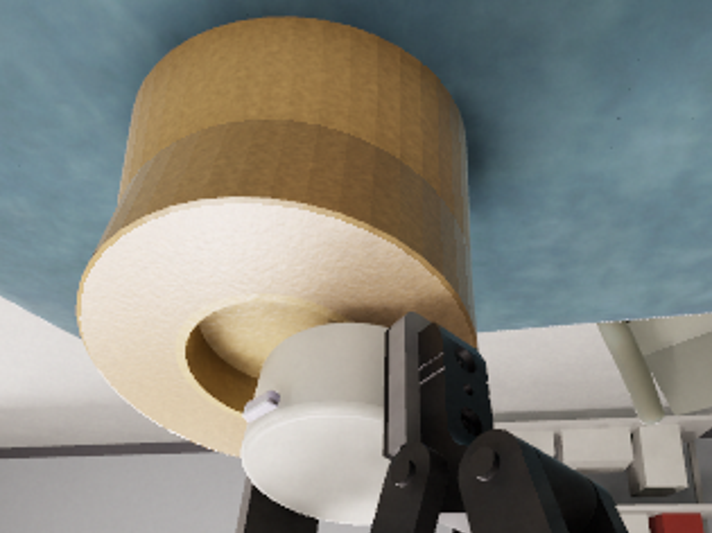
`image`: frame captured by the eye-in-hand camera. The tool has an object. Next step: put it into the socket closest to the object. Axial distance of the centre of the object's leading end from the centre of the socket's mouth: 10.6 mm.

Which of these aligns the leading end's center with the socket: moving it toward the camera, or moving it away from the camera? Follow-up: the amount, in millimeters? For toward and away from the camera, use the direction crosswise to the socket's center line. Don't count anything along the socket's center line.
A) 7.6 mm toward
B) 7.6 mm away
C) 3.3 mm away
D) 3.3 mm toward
B
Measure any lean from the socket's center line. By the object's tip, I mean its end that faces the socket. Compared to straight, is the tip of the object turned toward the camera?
No
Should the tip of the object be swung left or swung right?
It should be swung left.
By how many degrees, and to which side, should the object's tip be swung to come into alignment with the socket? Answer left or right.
2 degrees, left
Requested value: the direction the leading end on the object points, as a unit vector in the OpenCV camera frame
[0.10, -0.79, 0.60]
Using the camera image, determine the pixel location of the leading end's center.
x=358, y=394
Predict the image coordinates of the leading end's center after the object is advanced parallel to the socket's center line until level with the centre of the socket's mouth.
x=360, y=364
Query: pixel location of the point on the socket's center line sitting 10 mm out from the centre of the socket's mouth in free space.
x=275, y=397
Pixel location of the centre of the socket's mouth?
x=280, y=370
